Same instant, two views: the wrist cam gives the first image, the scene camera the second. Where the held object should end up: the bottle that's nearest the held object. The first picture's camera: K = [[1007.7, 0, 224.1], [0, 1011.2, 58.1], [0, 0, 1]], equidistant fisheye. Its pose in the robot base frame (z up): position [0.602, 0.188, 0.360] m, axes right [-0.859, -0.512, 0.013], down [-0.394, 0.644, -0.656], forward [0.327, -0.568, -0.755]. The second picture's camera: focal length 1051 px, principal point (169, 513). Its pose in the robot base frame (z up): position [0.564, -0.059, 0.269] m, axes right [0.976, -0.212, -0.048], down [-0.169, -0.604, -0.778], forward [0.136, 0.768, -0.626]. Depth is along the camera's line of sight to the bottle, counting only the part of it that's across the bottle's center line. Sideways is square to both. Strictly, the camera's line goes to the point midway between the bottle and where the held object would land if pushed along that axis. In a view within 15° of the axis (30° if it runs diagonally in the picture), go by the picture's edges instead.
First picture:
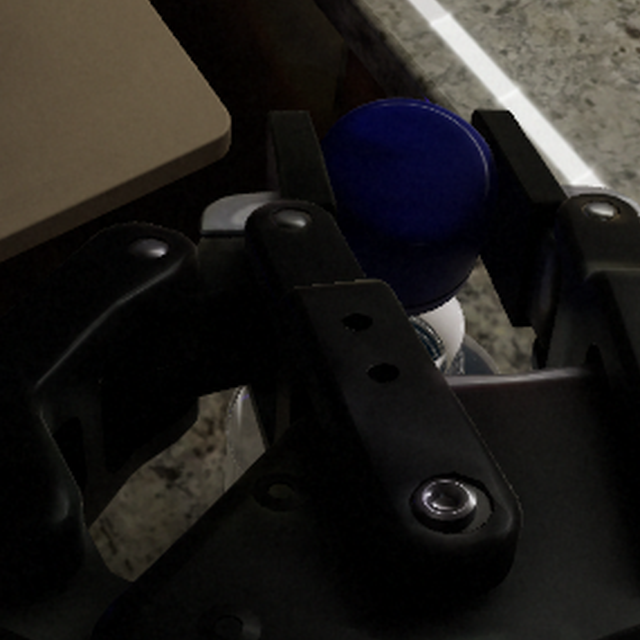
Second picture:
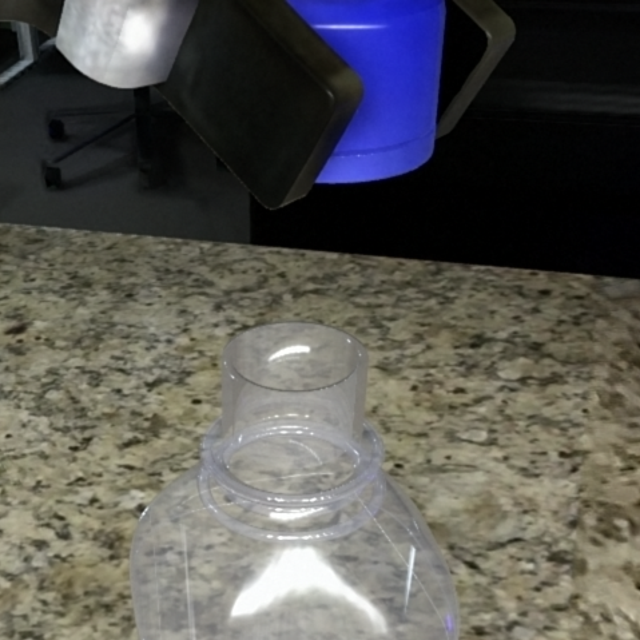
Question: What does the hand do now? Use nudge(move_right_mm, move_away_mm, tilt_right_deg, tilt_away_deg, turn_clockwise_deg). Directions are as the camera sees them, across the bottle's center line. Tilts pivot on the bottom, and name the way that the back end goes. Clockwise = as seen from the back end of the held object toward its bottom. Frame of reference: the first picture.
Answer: nudge(7.2, 3.2, 1, 1, 0)
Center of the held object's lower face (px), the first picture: (390, 239)
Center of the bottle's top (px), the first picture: (404, 321)
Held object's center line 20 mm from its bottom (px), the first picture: (406, 177)
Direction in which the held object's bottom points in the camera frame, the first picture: [0.01, 0.64, 0.77]
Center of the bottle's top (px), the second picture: (294, 356)
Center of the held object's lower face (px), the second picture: (332, 149)
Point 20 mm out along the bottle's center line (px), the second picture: (297, 247)
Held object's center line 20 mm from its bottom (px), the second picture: (339, 10)
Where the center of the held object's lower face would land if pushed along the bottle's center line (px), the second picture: (322, 338)
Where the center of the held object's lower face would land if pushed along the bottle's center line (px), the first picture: (365, 324)
